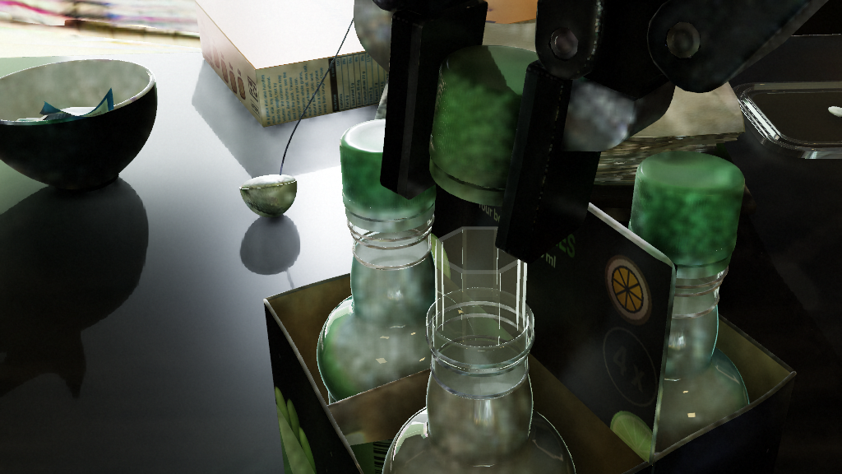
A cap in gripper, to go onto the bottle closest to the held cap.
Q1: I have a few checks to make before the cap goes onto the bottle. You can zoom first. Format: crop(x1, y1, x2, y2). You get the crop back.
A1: crop(320, 0, 700, 380)
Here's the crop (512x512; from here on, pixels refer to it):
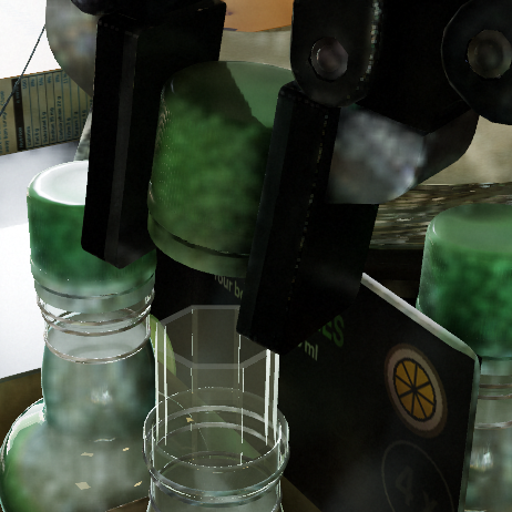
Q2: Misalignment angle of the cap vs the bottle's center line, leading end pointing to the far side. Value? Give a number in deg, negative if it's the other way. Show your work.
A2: Leading end at (230, 234)
20 mm back along its center line: (249, 110)
If it were straight, that would be at (232, 106)
The difference has a component of 2.9 px to the near side
At about 2.5 px/mm, that's 2.9 / 2.5 = 1.2 mm
Its rear end leans asin(1.2 / 20) = 3° that way, so its leading end points to the far side
So: 3
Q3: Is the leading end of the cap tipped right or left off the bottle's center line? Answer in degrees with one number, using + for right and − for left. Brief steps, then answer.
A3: Leading end at (230, 234)
20 mm back along its center line: (249, 110)
If it were straight, that would be at (232, 106)
The difference has a component of 17.5 px right
At about 7.15 px/mm, that's 17.5 / 7.15 = 2.4 mm
Its rear end leans asin(2.4 / 20) = 7° that way, so its leading end points left
So: -7
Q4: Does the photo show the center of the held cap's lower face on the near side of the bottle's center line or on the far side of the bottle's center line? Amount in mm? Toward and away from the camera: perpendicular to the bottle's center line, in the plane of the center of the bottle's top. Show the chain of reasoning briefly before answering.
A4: Leading end at (230, 234), bottle at (216, 335)
Gap along the axis ≈ 18.1 mm
Pushed straight on, it lands at (228, 337)
Its miss has a component of 1.8 px to the near side
Scale that way ≈ 3.29 px/mm
Offset = 1.8 / 3.29 = 0.5 mm
So: Near side, 0.5 mm
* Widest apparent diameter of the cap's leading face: 167 px
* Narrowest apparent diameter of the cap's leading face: 82 px
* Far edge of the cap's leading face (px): (230, 195)
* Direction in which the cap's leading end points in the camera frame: [-0.09, 0.82, 0.56]
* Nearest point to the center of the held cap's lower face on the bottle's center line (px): (217, 232)
